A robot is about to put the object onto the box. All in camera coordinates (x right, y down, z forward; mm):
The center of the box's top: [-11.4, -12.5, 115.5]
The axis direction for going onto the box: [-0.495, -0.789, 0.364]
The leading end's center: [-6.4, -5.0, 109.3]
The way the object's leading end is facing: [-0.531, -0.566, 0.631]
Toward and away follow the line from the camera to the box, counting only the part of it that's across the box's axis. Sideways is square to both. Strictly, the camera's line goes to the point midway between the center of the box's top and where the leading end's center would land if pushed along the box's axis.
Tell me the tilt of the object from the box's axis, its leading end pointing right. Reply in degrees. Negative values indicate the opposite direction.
-8
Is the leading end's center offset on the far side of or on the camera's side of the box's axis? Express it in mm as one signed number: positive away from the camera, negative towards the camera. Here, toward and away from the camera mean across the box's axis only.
-2.5
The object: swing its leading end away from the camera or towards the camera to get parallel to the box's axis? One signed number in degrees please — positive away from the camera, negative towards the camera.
-18
